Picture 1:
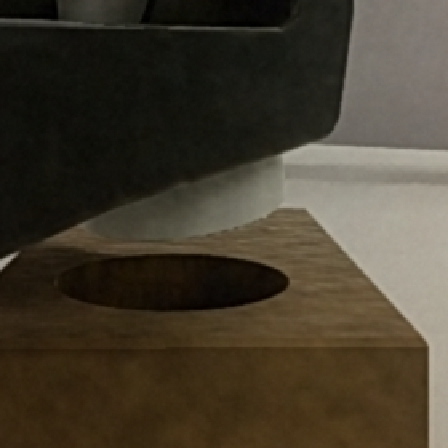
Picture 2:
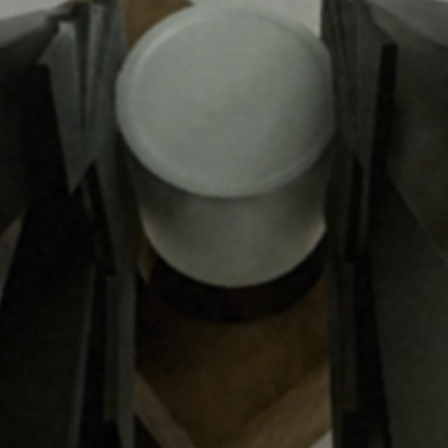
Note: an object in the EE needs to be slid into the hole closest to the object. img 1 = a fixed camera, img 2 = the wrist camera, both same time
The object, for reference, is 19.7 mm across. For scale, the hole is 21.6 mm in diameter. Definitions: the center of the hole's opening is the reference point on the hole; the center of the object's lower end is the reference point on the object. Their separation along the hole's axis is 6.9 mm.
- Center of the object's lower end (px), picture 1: x=181, y=203
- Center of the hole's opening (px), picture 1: x=173, y=278
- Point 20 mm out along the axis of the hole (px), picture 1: x=180, y=64
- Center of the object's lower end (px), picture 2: x=234, y=194
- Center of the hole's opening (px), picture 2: x=232, y=232
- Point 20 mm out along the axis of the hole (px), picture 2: x=224, y=114
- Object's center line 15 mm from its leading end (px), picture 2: x=230, y=126
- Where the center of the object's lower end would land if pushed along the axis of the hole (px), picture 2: x=237, y=230
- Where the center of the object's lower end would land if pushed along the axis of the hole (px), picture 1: x=179, y=278
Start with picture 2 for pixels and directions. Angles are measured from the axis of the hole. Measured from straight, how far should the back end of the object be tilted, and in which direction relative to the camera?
11°, away from the camera
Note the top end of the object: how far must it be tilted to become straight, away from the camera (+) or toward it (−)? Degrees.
11°
